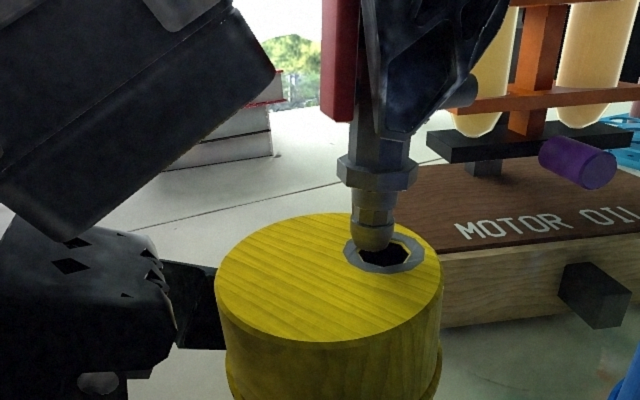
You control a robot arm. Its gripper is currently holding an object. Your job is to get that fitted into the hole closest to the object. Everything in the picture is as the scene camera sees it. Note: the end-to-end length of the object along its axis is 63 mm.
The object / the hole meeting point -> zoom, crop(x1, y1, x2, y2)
crop(270, 140, 480, 350)
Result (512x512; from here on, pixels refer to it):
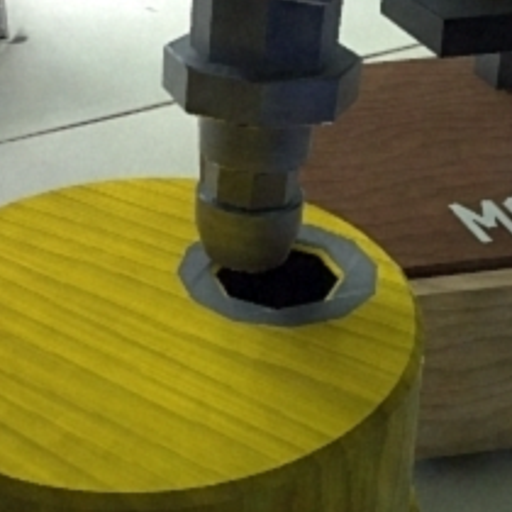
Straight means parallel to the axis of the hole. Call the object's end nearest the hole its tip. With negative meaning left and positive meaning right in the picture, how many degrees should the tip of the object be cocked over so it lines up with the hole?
4°
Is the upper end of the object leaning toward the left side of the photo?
No
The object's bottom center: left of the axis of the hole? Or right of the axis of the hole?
left
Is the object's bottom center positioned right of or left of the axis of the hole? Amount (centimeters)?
0.4 cm left
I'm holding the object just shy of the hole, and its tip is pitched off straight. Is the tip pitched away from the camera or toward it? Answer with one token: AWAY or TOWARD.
TOWARD
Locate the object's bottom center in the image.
[244, 251]
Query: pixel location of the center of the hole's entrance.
[276, 269]
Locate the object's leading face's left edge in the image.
[199, 247]
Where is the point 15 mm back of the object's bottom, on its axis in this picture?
[255, 130]
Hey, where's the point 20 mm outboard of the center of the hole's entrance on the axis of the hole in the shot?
[279, 106]
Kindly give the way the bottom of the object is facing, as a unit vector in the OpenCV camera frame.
[-0.02, 0.92, 0.39]
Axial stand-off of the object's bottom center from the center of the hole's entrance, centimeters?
0.2 cm
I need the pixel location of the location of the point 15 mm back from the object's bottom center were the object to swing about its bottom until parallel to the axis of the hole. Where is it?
[244, 131]
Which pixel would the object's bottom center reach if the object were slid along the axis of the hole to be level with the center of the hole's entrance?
[244, 265]
